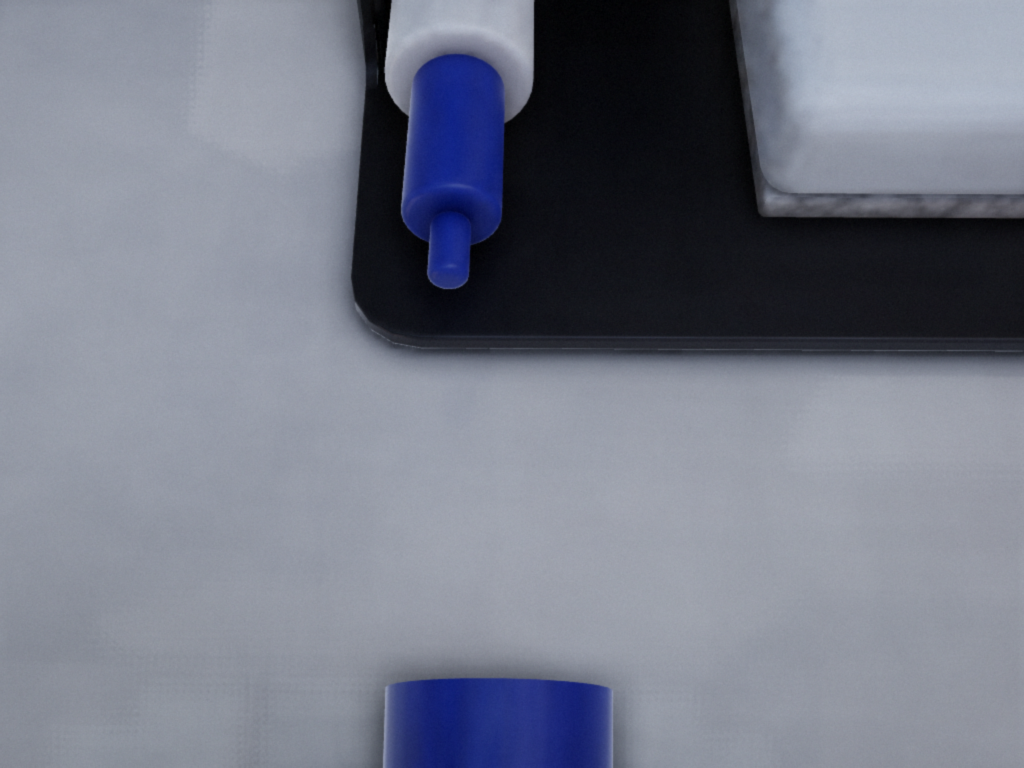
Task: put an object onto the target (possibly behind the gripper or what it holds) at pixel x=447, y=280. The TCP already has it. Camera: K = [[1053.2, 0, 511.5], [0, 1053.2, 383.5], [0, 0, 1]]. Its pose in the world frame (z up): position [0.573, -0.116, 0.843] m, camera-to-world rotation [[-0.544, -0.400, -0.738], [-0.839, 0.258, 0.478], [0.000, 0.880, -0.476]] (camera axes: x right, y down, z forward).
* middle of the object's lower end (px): (499, 690)
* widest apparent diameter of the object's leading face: 227 px
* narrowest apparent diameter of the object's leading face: 22 px
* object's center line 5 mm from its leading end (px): (498, 753)
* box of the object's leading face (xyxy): [386, 678, 612, 700]
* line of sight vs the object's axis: 85°
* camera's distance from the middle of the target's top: 11.1 cm
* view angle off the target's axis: 56°
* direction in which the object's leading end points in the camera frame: [0.01, -0.93, 0.37]
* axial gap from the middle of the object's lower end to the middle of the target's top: 42.7 mm
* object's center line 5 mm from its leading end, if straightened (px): (498, 752)
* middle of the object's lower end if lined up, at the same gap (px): (433, 696)

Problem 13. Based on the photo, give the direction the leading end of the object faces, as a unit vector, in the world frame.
[0.09, -0.08, -0.99]

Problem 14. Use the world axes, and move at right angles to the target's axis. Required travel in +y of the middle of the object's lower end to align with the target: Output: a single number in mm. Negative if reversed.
+6.0

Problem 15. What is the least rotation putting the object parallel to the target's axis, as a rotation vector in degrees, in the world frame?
[4, 5, 0]

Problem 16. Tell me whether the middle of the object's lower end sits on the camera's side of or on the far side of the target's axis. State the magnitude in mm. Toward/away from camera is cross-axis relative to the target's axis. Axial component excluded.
2.5 mm to the camera's side

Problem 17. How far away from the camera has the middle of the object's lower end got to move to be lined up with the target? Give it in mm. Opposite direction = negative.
+2.5

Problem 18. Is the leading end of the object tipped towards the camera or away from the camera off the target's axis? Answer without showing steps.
towards
